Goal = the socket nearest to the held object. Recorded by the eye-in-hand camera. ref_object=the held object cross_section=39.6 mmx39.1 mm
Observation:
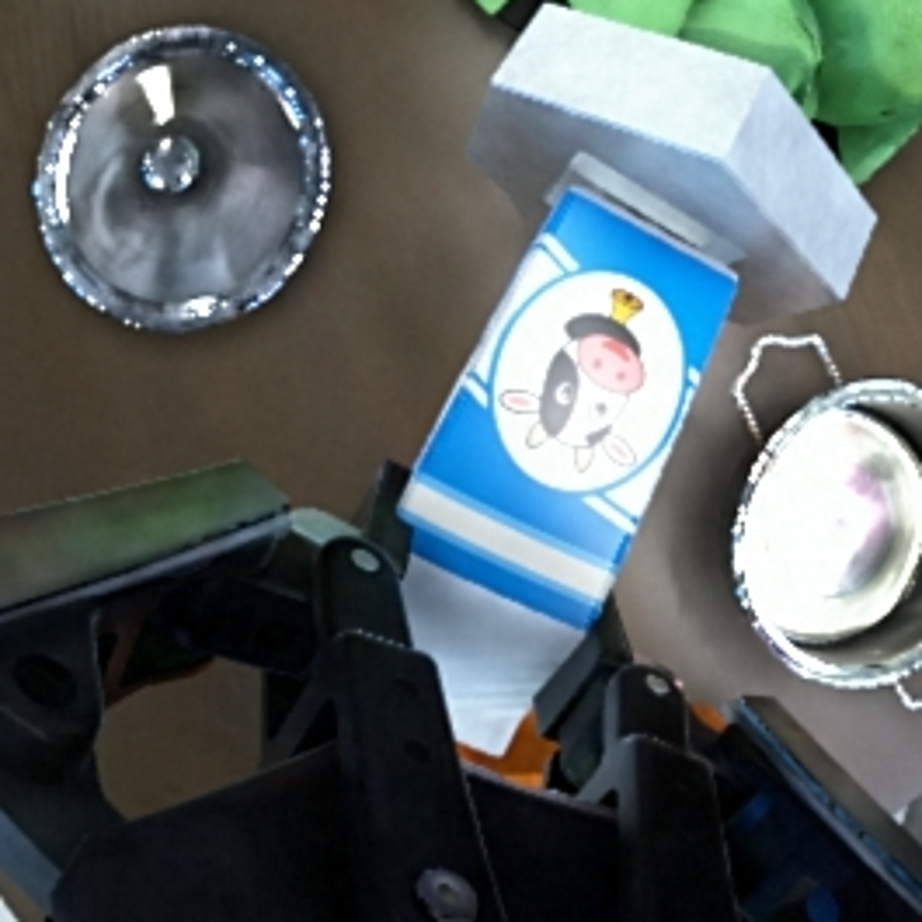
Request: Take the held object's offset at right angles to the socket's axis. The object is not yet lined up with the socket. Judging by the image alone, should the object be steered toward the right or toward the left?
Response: Toward the left
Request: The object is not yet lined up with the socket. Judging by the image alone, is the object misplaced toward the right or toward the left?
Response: Toward the right
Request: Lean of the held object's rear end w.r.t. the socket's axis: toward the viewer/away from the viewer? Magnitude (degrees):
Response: Toward, 8°
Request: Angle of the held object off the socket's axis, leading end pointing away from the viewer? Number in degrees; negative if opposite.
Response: 8
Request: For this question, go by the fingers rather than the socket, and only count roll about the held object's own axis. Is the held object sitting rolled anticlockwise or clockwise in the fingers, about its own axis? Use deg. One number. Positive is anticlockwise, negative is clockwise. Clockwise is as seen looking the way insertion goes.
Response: 7
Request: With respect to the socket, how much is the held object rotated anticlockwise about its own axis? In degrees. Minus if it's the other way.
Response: 3
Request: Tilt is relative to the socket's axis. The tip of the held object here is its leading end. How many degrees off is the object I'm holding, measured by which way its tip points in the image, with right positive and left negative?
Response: -2°
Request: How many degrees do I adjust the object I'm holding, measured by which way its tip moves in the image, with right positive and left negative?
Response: 2°
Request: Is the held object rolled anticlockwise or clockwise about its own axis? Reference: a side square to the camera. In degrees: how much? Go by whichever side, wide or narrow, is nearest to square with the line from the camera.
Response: Clockwise, 8°
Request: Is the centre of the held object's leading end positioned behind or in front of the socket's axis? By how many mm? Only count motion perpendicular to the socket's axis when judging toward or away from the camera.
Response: Can't tell exactly from this view: probably between 7 mm in front and 3 mm behind. A closer look or another angle would help.
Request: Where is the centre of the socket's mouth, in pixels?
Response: [636, 224]
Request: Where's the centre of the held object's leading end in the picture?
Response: [630, 256]
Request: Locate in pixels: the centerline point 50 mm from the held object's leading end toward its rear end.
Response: [530, 464]
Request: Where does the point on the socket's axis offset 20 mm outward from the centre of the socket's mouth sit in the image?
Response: [594, 302]
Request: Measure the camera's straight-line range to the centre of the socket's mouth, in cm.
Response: 18.2 cm
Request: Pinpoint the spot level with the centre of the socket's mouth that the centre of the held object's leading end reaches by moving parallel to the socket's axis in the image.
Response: [645, 228]
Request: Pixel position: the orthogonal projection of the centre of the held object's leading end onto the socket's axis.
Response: [621, 252]
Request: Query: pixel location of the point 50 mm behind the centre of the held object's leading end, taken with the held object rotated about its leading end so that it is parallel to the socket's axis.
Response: [519, 461]
